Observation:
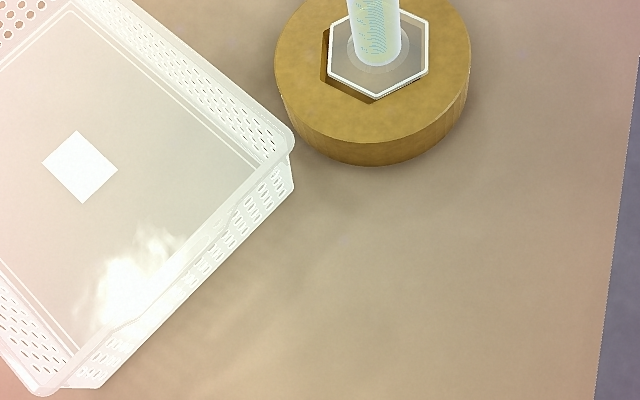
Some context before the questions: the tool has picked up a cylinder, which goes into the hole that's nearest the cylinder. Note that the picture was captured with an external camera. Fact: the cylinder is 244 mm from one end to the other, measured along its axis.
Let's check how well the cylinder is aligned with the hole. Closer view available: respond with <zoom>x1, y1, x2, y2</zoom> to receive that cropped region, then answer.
<zoom>250, 0, 480, 230</zoom>
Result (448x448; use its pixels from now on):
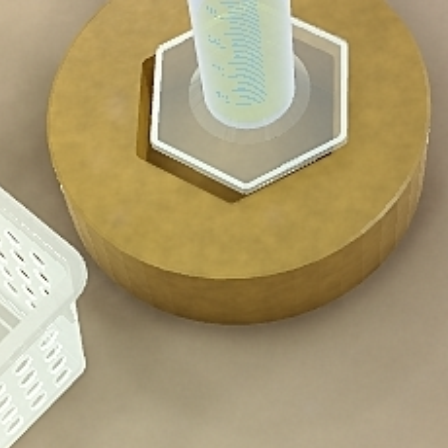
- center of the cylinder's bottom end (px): (250, 97)
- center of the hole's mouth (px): (235, 105)
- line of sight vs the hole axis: 33.5 degrees
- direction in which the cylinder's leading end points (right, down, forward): [0.14, 0.36, 0.92]
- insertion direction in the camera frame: [0.13, 0.37, 0.92]
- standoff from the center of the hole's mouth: 4.7 mm
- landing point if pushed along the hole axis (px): (250, 104)
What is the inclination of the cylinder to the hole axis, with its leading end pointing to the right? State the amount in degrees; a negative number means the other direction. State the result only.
0.4
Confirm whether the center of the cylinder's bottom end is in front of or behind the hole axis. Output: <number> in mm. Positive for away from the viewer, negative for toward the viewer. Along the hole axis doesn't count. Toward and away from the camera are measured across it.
-0.5
